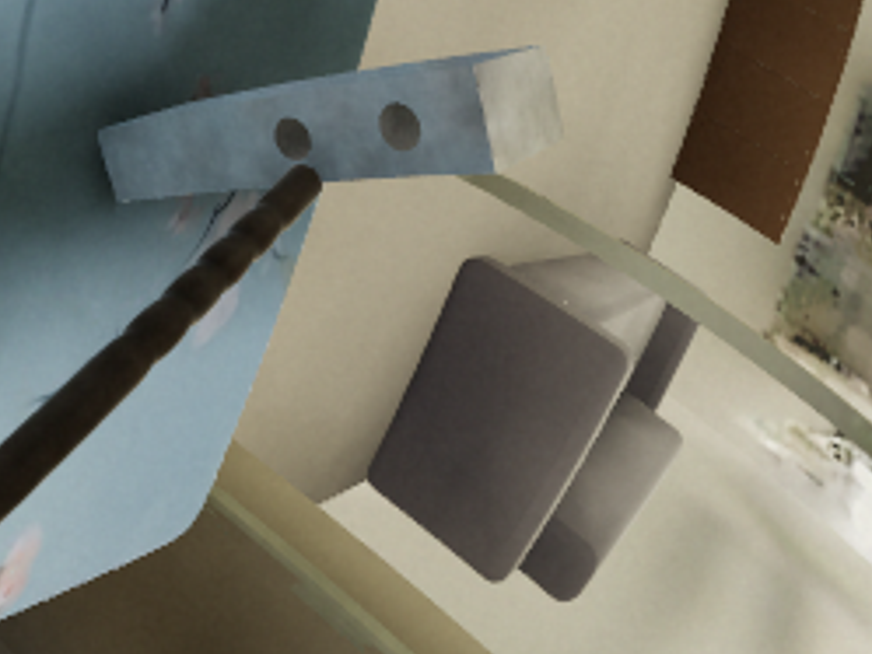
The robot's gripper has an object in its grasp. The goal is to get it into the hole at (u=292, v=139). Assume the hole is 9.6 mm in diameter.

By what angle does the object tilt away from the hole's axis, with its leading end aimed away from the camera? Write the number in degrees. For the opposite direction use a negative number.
5.0

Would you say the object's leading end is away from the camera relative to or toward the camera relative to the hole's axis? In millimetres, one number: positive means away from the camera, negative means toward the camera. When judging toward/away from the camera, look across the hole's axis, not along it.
-9.8

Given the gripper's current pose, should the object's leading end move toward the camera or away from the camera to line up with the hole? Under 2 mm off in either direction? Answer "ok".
Away

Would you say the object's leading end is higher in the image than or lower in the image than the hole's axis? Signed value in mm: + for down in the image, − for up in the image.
8.7

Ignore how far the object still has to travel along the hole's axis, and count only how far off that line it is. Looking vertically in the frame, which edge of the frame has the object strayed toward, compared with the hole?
The bottom edge
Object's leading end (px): (306, 180)
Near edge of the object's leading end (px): (321, 174)
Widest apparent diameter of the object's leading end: 40 px
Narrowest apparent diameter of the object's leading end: 31 px
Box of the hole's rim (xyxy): [274, 117, 310, 161]
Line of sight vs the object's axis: 35.9 degrees
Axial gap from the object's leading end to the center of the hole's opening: 13.4 mm
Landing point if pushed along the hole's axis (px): (342, 165)
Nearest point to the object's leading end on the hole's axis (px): (255, 152)
